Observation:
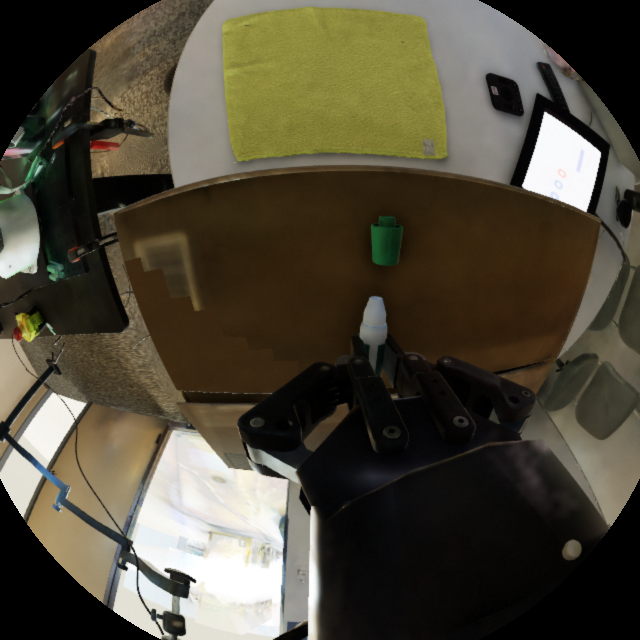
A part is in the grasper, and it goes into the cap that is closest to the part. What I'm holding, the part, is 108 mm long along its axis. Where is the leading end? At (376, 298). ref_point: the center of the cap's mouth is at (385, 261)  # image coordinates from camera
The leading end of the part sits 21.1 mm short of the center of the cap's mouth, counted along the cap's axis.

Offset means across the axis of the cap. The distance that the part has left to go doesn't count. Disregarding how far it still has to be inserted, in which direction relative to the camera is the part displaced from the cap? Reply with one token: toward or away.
toward

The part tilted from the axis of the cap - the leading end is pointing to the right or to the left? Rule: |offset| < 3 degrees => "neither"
neither

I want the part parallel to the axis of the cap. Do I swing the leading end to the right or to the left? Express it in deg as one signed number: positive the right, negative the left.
0

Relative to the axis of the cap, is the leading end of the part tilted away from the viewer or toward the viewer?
away

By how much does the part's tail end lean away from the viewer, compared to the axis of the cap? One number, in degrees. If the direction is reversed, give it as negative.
-9

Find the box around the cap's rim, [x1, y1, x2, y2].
[373, 258, 396, 265]

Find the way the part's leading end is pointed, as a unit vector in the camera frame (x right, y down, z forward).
[0.00, -0.93, -0.36]

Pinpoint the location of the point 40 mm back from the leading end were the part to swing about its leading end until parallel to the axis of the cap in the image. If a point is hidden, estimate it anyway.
(371, 349)

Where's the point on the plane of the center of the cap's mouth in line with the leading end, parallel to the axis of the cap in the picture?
(378, 265)

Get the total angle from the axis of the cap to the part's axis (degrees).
9 degrees
